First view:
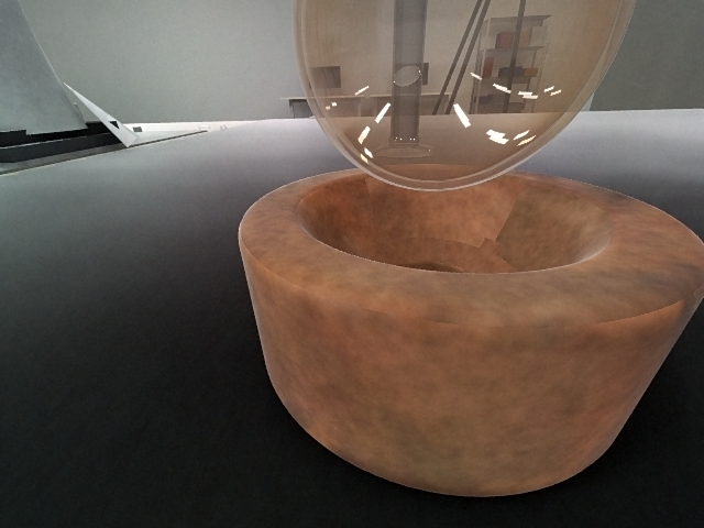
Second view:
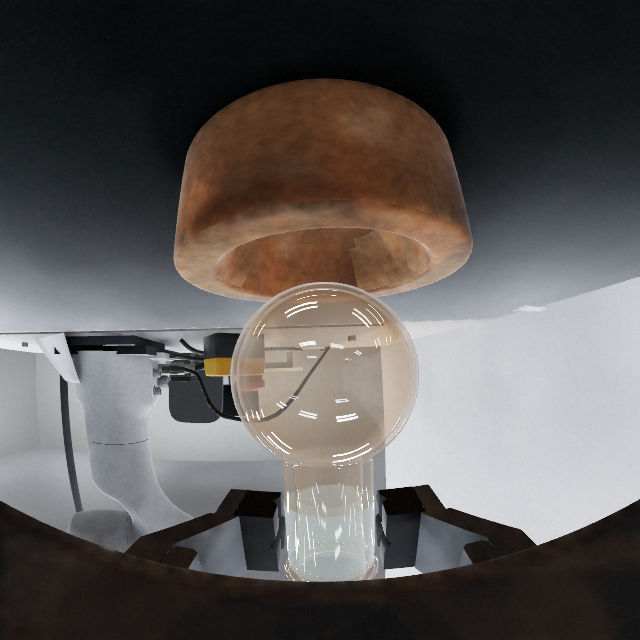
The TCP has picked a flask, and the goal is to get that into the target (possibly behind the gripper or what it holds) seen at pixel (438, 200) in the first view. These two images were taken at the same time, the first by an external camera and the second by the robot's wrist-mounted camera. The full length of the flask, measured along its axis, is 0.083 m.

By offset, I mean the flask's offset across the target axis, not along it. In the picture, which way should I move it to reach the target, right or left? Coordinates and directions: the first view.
right
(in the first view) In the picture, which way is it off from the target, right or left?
left
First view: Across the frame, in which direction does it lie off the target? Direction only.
left
